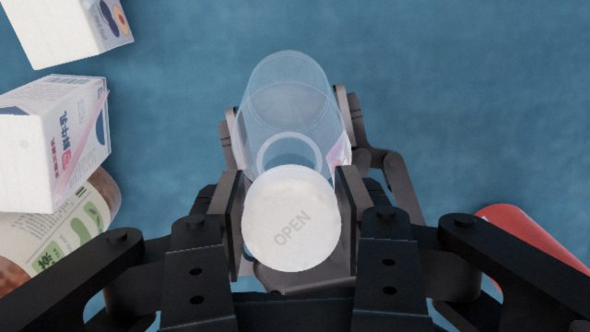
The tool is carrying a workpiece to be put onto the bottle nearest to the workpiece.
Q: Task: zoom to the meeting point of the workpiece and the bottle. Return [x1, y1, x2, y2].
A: [190, 60, 380, 250]
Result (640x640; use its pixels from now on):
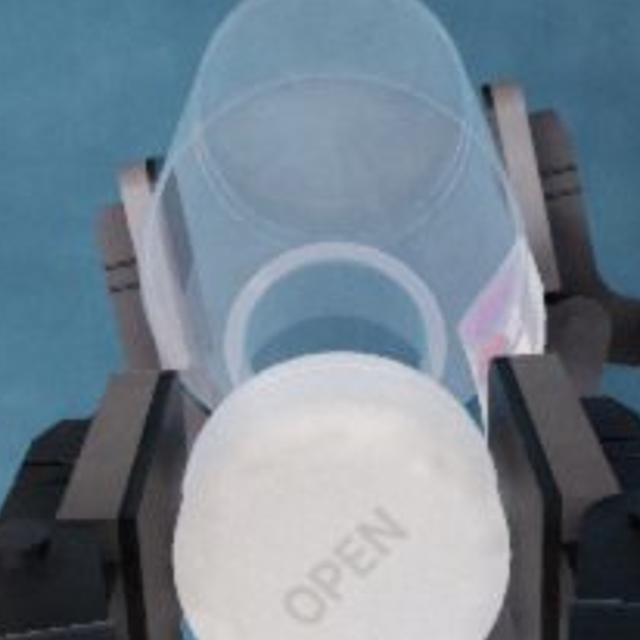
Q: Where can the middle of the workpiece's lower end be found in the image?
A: (340,502)
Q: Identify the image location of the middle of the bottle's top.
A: (336,351)
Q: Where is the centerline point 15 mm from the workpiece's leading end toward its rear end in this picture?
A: (341,559)
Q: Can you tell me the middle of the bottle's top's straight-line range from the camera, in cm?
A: 20.7 cm
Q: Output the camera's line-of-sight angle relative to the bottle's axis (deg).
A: 22.5 degrees
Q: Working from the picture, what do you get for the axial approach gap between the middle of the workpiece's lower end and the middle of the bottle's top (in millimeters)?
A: 48.4 mm
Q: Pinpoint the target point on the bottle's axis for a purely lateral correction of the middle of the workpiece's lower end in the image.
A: (341,525)
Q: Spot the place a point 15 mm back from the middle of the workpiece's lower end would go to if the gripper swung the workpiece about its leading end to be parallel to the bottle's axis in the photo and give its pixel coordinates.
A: (342,575)
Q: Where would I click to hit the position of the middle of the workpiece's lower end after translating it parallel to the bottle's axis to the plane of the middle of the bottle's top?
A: (335,332)
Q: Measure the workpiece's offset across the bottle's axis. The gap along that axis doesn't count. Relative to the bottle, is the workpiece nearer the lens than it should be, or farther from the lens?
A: Nearer
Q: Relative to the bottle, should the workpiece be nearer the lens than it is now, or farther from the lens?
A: Farther
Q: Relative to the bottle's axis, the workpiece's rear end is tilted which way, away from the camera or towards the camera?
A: towards
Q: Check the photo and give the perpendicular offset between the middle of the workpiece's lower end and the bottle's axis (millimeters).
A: 2.8 mm
